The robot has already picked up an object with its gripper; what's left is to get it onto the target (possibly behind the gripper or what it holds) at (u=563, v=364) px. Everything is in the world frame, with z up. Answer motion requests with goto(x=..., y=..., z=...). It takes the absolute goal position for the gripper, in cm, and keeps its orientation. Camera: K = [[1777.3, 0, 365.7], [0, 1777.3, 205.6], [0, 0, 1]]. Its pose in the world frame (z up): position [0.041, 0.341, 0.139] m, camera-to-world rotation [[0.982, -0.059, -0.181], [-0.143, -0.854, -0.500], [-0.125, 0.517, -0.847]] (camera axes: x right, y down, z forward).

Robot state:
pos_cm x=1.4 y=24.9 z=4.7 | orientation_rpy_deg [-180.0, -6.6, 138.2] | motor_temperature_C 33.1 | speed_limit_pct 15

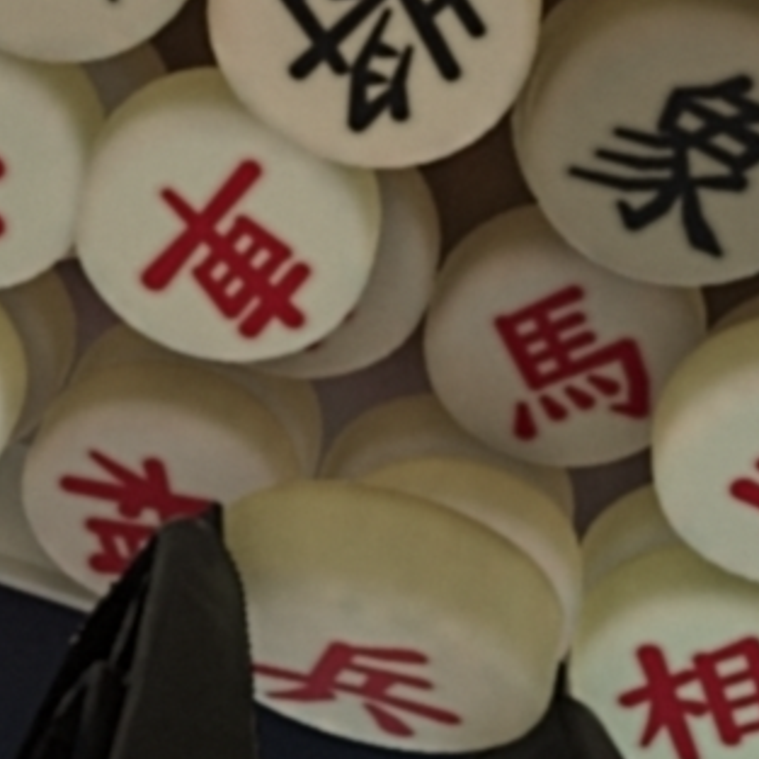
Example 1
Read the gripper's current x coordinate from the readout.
1.4

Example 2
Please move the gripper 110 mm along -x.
goto(x=-9.6, y=24.9, z=4.7)

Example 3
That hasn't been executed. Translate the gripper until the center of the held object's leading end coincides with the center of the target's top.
goto(x=2.5, y=23.9, z=0.9)

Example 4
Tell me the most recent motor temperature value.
33.1 C
